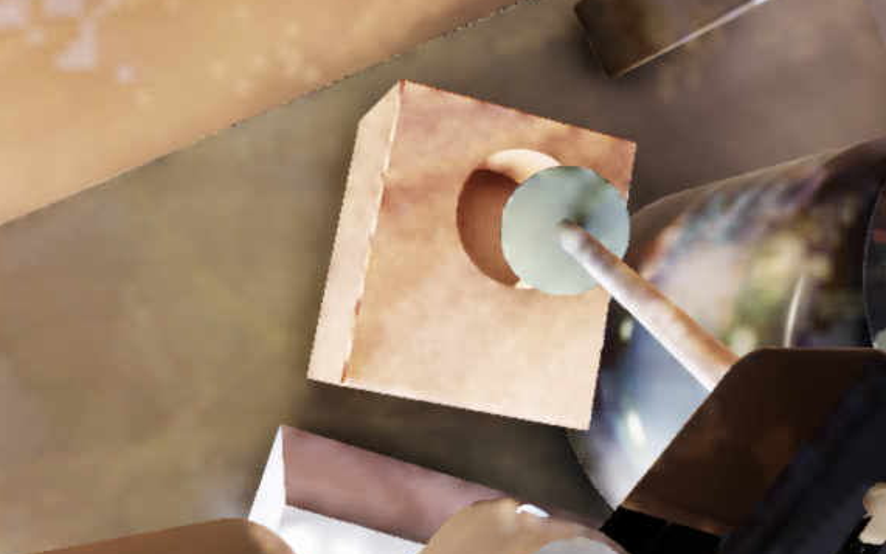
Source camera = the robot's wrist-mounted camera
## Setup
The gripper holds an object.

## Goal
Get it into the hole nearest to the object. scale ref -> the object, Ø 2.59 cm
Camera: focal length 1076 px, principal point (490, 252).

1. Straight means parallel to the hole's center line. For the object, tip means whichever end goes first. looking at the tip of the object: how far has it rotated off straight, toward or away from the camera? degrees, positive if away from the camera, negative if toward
+15°

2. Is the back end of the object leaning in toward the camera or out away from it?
toward

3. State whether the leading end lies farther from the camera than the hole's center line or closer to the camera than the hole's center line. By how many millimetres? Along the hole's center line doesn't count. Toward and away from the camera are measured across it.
2.7 mm farther

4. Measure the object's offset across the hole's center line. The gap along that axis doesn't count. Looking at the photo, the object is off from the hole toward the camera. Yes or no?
No

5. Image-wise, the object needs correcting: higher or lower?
Higher

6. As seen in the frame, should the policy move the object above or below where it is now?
Above

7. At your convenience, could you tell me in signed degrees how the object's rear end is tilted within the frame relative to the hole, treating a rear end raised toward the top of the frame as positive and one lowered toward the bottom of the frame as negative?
-12°
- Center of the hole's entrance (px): (523, 218)
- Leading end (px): (564, 230)
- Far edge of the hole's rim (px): (584, 200)
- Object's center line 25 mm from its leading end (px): (591, 254)
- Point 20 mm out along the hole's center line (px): (558, 207)
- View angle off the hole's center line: 21°
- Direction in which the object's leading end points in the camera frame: [-0.12, -0.19, 0.97]
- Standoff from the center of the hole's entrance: 13.1 mm
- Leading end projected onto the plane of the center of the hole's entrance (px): (541, 236)
